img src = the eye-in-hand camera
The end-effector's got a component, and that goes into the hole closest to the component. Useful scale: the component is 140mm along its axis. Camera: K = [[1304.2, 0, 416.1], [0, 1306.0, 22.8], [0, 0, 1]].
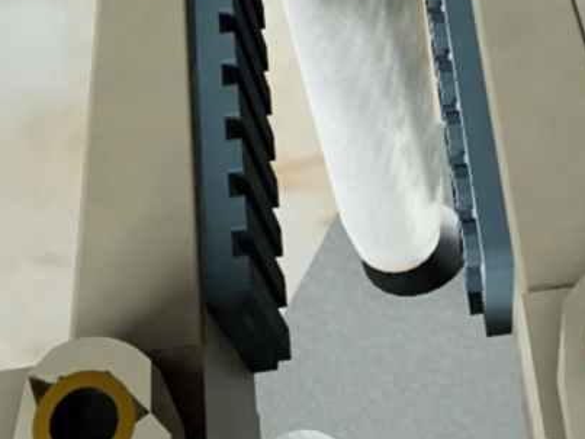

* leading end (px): (396, 233)
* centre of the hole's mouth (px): (413, 246)
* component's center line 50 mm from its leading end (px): (359, 42)
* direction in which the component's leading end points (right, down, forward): [0.07, 0.57, 0.82]
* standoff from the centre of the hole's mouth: 17.6 mm
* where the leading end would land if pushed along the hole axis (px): (419, 297)
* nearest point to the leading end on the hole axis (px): (391, 181)
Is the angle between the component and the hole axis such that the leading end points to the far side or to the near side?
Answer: far side
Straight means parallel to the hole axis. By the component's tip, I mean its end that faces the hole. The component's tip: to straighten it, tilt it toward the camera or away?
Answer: Toward, by 11°.
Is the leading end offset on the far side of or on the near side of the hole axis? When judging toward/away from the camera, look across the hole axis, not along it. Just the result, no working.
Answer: near side
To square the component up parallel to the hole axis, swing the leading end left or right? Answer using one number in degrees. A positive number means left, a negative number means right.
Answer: -4
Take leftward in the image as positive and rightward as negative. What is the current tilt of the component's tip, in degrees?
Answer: 4°
